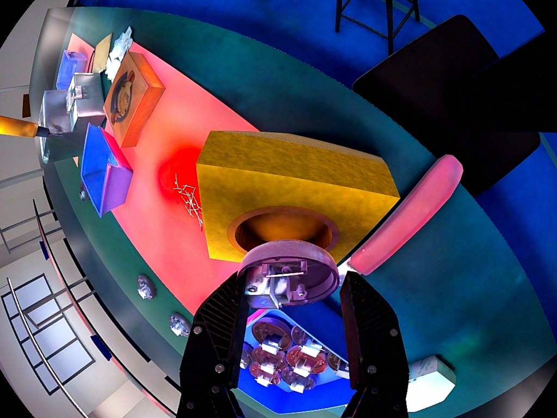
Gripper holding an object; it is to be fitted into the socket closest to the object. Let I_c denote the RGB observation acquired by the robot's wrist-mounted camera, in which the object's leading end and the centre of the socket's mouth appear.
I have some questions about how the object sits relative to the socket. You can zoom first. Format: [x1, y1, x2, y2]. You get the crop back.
[200, 140, 390, 330]
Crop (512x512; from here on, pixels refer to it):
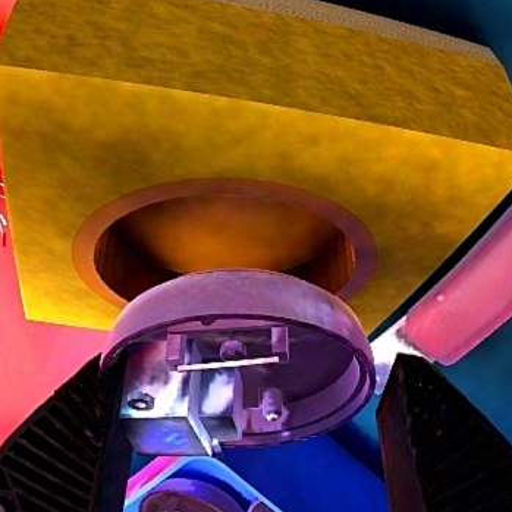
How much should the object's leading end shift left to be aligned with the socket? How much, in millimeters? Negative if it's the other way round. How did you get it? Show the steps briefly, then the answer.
Leading end at (238, 337), socket at (224, 271)
Gap along the axis ≈ 14.7 mm
Pushed straight in, it lands at (238, 284)
Its miss has a component of 14.8 px right
Scale that way ≈ 3.95 px/mm
Offset = 14.8 / 3.95 = 3.7 mm
Answer: +3.7
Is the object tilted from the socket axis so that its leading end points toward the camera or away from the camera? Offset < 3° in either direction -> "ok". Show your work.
If it were straight, the object would be seen about 67° from end-on
It's seen about 56° from end-on
Its back end leans 67 - 56 = 11° toward the camera, so its leading end points away from the camera
Answer: away
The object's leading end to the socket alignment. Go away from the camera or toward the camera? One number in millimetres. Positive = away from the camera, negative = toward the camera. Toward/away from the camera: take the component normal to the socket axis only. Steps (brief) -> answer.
Leading end at (238, 337), socket at (224, 271)
Gap along the axis ≈ 14.7 mm
Pushed straight in, it lands at (238, 284)
Its miss has a component of 13.4 px away from the camera
Scale that way ≈ 1.86 px/mm
Offset = 13.4 / 1.86 = 7.2 mm
Answer: -7.2
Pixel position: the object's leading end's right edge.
(350, 337)
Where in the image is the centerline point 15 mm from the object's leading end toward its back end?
(237, 390)
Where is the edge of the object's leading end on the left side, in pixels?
(126, 333)
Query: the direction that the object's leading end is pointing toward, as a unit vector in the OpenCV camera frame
[0.05, -0.67, 0.74]
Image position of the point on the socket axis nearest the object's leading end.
(223, 325)
